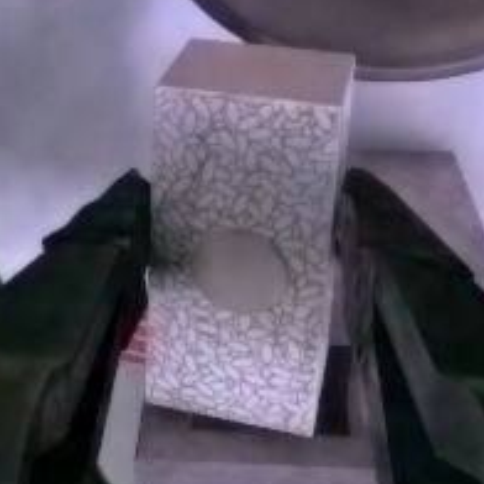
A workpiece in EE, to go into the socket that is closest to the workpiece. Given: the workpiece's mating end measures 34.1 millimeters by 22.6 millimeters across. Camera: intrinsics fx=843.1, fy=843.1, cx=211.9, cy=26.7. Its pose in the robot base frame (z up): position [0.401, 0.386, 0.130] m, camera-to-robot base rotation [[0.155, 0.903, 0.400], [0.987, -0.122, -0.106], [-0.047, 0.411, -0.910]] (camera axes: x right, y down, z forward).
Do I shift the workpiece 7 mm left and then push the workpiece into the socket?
No. That move goes the wrong way. Tilt the workpiece's back end 3 degrees toward the camera, pivoting on its leading end. Turn it 12 degrees counterclockwise, as seen from its back end. Move the workpiece 7 mm right. Then push it straight in.
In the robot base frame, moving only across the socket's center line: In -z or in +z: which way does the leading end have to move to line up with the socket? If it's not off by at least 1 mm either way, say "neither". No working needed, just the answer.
neither
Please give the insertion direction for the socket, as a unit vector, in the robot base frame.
[0.99, -0.17, 0.00]
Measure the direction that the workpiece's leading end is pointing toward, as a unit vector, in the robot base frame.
[0.98, -0.17, 0.05]
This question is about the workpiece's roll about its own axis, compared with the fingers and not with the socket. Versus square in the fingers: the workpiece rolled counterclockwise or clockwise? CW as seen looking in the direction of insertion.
clockwise
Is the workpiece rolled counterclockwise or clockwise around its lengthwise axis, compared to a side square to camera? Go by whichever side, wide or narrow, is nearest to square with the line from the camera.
clockwise
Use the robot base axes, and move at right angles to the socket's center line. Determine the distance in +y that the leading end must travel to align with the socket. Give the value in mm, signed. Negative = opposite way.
7
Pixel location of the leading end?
(238, 378)
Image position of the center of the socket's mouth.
(274, 385)
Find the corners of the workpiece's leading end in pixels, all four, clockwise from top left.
(175, 326), (326, 355), (312, 438), (143, 403)
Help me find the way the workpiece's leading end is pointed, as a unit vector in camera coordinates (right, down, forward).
[-0.02, 0.93, 0.37]
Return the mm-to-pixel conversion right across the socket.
4.8
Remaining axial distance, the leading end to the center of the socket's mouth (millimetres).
1 mm
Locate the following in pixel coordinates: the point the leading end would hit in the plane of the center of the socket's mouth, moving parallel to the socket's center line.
(238, 382)
